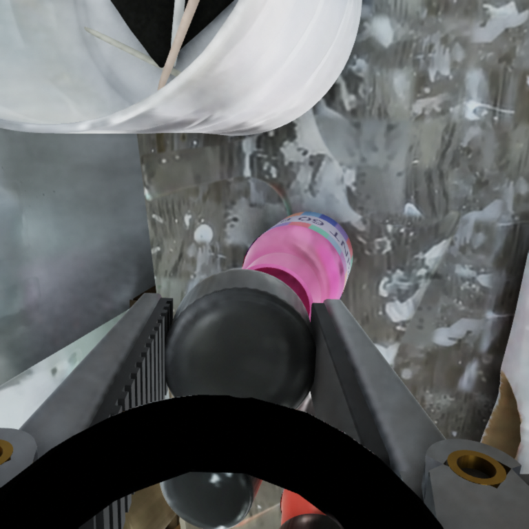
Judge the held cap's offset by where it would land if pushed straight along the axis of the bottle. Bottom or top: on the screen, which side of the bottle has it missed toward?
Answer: top
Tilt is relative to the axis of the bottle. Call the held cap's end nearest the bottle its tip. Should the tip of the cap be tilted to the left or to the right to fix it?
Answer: The tip should be tilted to the right.
